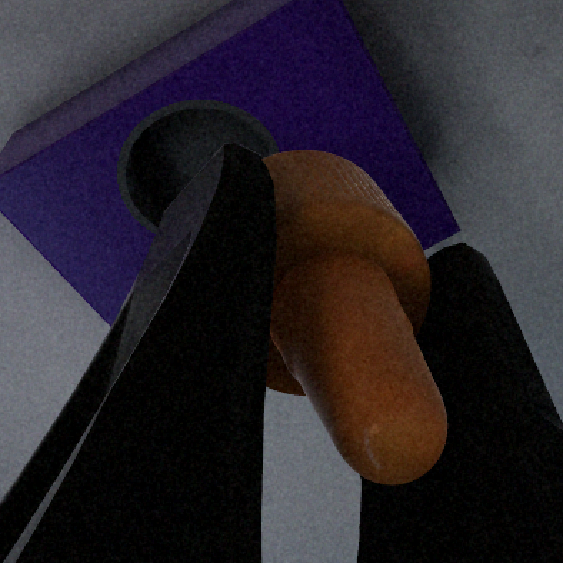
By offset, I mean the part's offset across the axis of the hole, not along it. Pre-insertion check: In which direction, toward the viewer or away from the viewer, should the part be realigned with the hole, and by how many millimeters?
Away from the viewer, 5.8 mm

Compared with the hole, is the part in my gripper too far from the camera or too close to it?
It's too close to the camera.

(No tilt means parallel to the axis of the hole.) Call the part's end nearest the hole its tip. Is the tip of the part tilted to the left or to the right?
The tip is tilted to the left.

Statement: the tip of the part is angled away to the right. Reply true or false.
false

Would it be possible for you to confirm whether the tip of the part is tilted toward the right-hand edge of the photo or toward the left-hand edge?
It is tilted toward the left-hand edge.

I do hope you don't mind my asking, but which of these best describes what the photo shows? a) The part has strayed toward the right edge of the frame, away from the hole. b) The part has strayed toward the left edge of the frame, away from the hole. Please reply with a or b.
a

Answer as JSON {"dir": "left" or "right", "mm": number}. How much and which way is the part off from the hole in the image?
{"dir": "right", "mm": 15.8}

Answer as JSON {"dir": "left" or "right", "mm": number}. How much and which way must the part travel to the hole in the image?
{"dir": "left", "mm": 15.8}

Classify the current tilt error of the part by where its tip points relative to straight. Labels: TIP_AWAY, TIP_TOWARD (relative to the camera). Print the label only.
TIP_AWAY

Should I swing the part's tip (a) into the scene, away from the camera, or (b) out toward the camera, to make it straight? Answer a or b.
b

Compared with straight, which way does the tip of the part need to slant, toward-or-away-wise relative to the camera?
Toward the camera
